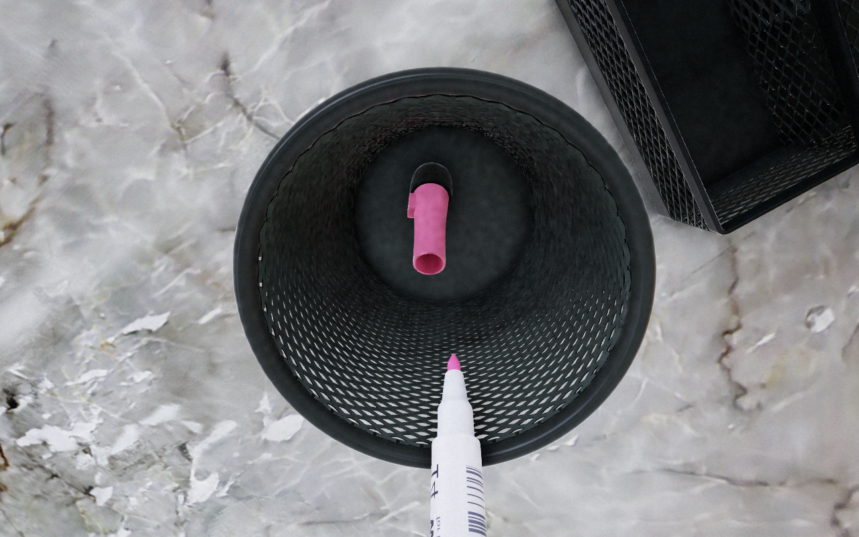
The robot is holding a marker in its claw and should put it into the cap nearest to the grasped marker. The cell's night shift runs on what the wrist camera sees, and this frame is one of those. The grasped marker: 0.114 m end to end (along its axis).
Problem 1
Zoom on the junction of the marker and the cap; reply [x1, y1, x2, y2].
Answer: [310, 210, 590, 490]
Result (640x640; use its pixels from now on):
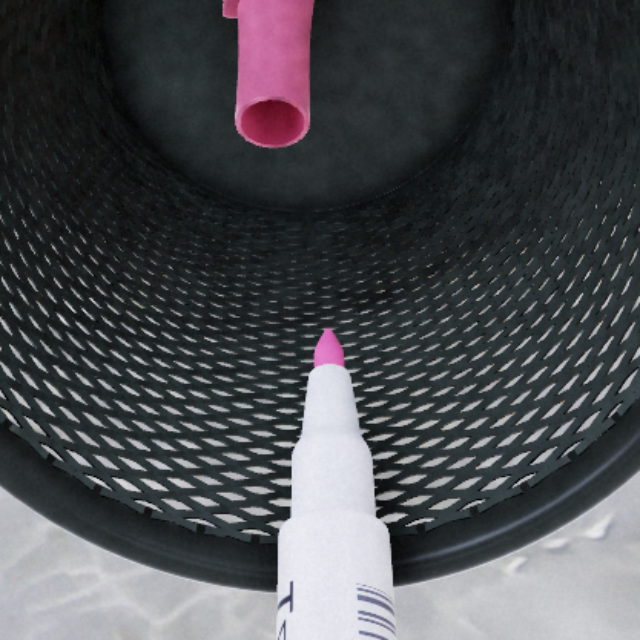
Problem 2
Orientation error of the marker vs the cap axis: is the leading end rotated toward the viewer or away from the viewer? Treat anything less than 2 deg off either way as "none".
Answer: Away
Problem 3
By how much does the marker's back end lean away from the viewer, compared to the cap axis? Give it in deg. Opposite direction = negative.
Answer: -4.7
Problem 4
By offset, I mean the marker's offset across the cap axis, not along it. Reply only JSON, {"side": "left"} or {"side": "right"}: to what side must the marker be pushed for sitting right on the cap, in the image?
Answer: {"side": "left"}
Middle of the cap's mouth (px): (272, 123)
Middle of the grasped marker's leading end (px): (328, 330)
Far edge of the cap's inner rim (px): (273, 145)
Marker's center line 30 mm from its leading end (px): (335, 596)
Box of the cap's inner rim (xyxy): [240, 100, 304, 145]
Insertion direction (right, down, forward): [0.01, -0.72, 0.69]
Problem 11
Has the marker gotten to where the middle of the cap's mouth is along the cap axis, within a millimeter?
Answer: No
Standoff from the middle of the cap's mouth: 34.2 mm
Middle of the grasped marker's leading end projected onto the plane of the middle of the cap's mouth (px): (321, 122)
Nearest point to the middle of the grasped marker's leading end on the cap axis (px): (268, 330)
